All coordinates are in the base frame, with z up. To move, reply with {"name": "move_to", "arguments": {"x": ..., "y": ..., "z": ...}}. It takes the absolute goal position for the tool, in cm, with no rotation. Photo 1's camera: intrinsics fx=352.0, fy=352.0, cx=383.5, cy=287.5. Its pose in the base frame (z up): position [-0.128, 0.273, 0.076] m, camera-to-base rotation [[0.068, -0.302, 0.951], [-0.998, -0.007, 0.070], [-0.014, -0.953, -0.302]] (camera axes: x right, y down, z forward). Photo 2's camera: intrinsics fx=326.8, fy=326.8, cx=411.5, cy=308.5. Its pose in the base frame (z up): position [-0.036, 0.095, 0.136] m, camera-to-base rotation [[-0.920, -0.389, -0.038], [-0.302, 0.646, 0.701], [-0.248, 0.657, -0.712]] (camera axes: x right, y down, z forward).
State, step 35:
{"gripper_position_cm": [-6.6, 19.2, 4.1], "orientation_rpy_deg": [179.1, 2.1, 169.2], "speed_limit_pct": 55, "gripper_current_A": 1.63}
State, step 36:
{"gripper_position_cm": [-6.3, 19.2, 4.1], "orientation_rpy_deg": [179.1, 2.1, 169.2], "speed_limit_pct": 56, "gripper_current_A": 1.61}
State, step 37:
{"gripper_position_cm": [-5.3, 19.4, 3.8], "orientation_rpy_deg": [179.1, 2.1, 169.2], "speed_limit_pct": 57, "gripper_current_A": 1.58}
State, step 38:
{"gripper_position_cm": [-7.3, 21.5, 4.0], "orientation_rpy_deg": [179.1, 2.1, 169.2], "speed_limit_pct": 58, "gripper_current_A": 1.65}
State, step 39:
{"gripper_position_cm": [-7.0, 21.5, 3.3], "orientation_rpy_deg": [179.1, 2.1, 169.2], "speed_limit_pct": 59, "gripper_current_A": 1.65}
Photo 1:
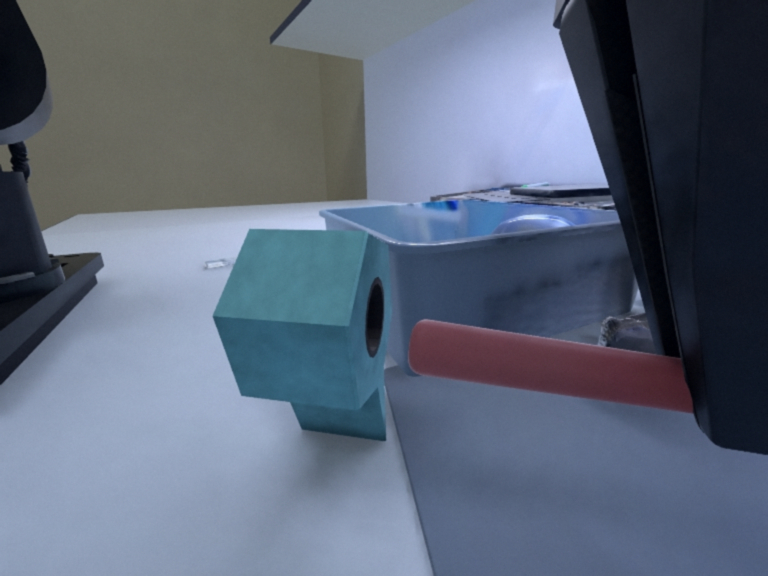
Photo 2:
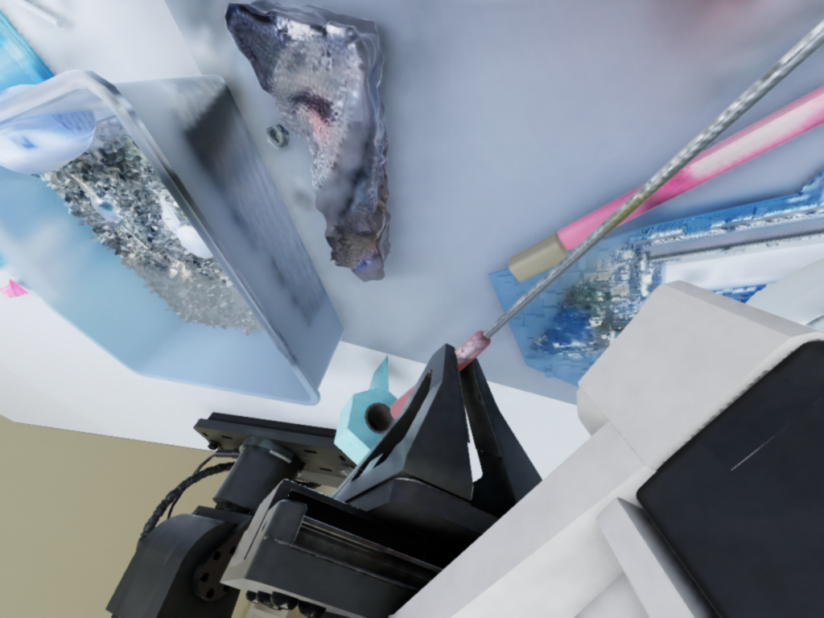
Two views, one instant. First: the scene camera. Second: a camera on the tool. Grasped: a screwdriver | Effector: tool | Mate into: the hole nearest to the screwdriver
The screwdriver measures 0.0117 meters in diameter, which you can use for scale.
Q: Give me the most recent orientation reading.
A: [179.1, 2.1, 169.2]
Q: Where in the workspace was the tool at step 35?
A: [-6.6, 19.2, 4.1]
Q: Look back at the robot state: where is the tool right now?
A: [-7.0, 21.5, 3.3]
